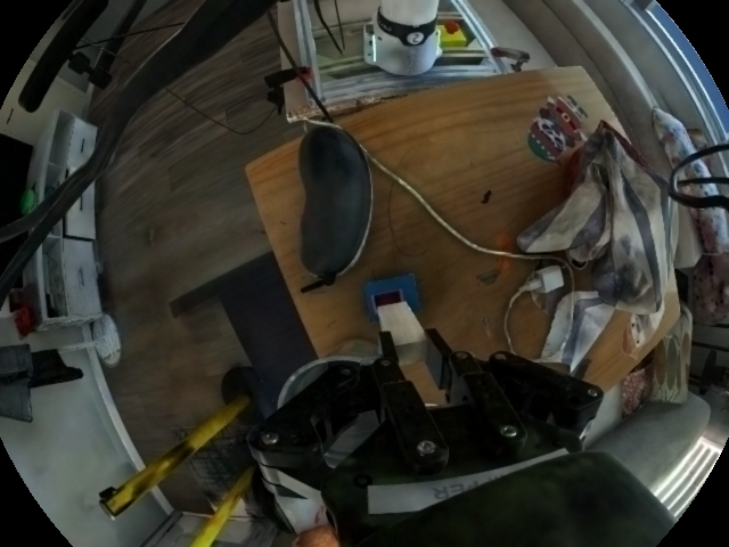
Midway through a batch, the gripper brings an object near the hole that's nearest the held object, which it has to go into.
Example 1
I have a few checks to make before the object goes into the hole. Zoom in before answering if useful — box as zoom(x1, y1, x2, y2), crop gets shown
zoom(330, 250, 450, 370)
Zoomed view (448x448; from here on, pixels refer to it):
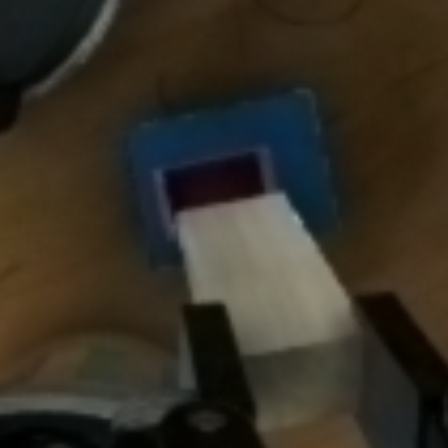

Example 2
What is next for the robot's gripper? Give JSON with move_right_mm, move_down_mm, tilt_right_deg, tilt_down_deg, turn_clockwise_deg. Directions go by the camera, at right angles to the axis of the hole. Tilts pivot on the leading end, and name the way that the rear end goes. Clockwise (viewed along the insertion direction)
{"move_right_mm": -3.2, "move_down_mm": -7.2, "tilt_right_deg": -5, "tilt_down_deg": -13, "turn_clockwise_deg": -3}

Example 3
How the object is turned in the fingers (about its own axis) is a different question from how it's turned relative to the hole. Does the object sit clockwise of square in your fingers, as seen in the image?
No

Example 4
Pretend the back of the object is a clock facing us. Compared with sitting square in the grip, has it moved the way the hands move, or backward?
It has moved backward, 8°.
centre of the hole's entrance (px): [217, 193]
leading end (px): [234, 231]
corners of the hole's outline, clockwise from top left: [158, 172], [262, 149], [276, 214], [172, 236]
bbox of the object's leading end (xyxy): [175, 191, 291, 270]

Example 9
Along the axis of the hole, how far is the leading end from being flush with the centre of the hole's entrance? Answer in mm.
Unclear from nearly end-on: probably 9 to 35 mm. A look from the side would help.
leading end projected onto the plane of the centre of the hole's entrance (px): [230, 222]
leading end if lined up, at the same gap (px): [220, 199]
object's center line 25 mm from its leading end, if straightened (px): [240, 245]
